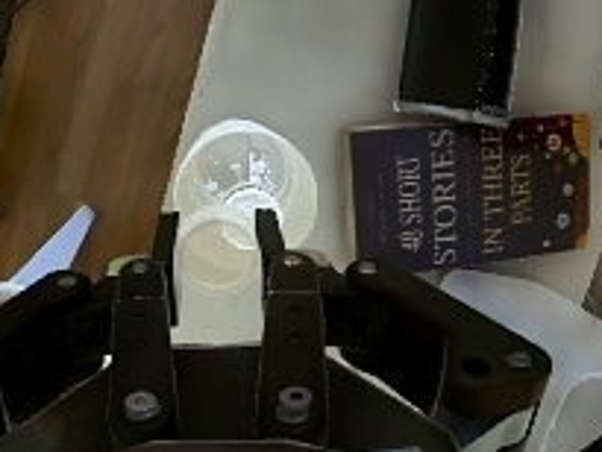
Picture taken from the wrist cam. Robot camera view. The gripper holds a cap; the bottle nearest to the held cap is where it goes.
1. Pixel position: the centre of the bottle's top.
(251, 221)
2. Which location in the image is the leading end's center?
(217, 245)
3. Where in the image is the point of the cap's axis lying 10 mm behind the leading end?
(218, 256)
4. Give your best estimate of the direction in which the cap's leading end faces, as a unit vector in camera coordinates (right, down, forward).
[0.00, -0.26, 0.97]
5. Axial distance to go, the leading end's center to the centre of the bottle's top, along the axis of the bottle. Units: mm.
Unclear from nearly end-on: roughly 6 to 28 mm. A look from the side would help.
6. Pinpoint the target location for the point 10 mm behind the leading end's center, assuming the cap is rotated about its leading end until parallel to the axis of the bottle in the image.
(217, 253)
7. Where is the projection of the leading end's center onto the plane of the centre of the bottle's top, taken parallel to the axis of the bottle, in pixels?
(218, 230)
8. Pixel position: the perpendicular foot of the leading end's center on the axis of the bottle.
(255, 236)
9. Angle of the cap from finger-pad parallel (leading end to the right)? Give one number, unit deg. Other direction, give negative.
0
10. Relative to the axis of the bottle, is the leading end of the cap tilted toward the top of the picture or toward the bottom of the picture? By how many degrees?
4 deg up
